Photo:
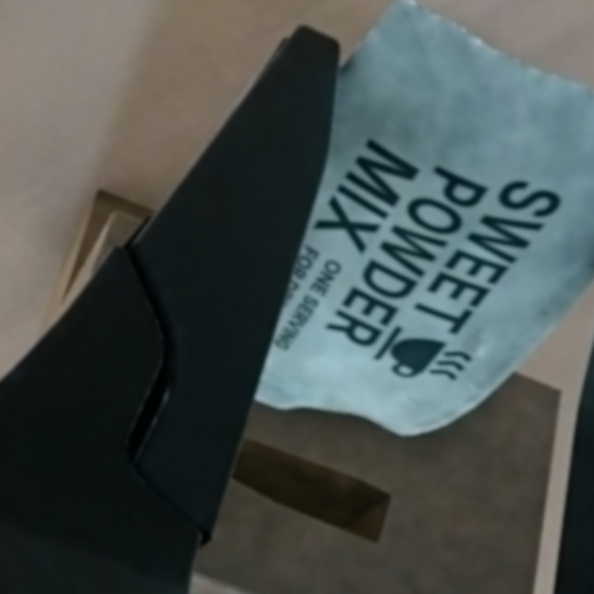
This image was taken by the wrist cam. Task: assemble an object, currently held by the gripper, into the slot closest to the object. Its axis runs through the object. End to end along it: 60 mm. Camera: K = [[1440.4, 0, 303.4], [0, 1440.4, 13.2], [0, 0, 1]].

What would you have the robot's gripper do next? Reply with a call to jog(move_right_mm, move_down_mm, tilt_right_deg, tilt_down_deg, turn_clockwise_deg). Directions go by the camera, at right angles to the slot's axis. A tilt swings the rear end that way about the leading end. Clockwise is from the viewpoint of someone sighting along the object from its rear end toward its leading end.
jog(4.0, 3.0, -6, 7, 0)
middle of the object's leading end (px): x=266, y=391
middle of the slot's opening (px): x=255, y=465
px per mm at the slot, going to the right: 8.2
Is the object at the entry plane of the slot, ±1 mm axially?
no
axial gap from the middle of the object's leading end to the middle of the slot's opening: 15.9 mm
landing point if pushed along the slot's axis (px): x=223, y=435
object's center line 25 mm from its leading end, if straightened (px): x=350, y=306
